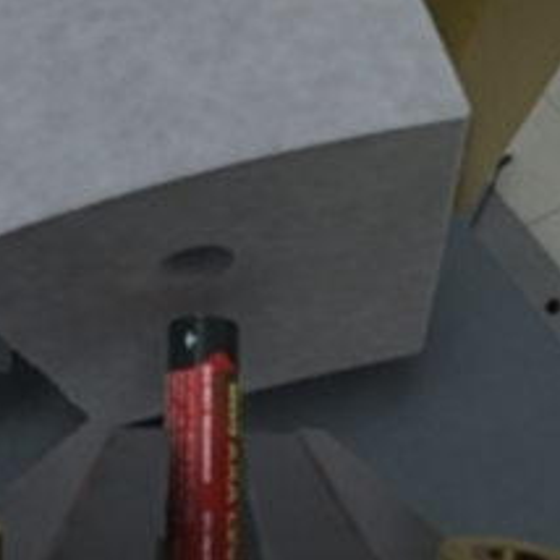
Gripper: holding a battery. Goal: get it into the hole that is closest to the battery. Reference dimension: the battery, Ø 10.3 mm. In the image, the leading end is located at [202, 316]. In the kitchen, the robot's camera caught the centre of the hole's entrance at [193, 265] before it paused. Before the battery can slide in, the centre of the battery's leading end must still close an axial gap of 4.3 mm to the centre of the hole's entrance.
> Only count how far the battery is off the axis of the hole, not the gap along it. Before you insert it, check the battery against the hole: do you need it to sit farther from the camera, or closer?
Closer

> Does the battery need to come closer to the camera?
Yes.

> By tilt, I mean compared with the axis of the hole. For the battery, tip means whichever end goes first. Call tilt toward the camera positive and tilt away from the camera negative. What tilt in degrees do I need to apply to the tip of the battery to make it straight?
-9.1°

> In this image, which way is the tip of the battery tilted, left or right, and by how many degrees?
Right, 14.2 degrees

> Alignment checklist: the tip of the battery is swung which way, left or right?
right
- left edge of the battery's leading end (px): [166, 317]
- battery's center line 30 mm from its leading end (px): [201, 526]
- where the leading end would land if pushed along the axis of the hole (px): [196, 290]
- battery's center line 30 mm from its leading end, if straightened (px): [253, 517]
